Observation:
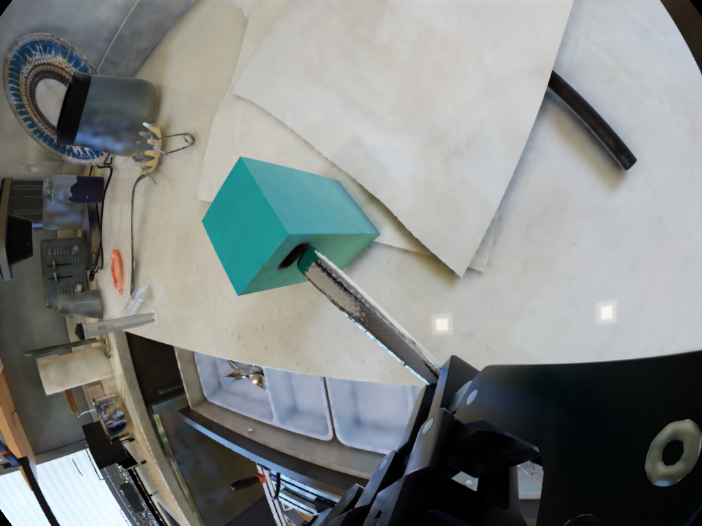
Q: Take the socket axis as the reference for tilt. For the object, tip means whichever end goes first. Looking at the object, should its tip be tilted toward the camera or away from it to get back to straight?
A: toward

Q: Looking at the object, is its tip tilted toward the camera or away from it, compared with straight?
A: away

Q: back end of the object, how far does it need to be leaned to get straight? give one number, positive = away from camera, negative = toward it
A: +16°

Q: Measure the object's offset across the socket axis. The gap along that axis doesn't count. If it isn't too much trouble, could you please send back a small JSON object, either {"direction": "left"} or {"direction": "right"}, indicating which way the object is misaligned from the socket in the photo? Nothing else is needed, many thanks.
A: {"direction": "right"}

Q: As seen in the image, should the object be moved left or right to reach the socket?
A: Left

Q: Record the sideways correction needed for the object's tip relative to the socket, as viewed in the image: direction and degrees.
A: Right, 11°

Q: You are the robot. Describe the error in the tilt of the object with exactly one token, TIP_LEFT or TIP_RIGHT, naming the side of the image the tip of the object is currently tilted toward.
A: TIP_LEFT
